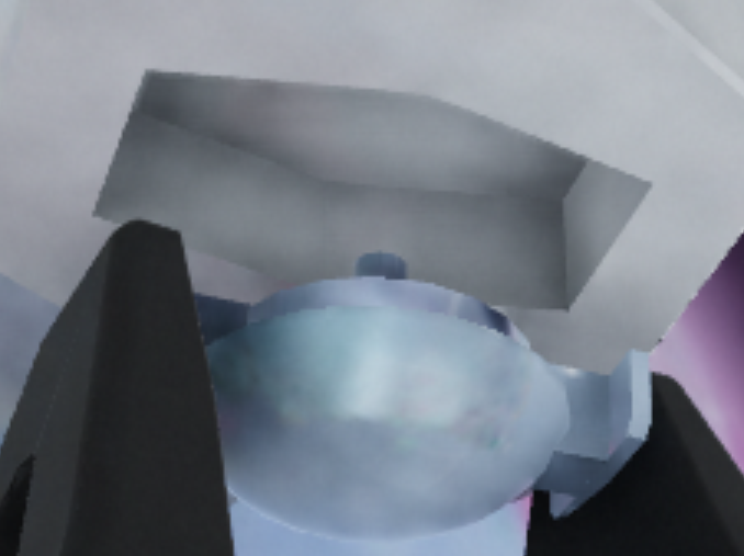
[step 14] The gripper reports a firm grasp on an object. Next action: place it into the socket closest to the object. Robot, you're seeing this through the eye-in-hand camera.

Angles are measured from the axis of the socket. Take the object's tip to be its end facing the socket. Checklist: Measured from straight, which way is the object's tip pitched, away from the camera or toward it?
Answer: The tip is pitched 3° toward the camera.
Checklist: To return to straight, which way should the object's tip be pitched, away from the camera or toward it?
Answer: The tip should be pitched 3° away from the camera.
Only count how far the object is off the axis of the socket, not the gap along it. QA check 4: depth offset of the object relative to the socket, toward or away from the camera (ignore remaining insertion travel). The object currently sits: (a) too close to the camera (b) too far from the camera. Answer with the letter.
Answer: b
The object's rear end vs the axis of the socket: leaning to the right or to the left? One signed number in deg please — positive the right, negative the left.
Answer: -1
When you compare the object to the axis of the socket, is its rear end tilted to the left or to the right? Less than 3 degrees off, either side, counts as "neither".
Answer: neither
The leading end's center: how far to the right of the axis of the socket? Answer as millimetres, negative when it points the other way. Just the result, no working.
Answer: +1
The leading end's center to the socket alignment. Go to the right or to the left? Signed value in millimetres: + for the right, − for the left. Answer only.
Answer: -1
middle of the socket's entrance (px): (372,199)
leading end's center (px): (380,266)
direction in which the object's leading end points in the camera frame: [-0.01, -0.84, 0.54]
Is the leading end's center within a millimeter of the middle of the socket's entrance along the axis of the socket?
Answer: no
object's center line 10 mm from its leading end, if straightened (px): (378,394)
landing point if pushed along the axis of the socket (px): (381,214)
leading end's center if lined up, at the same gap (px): (371,252)
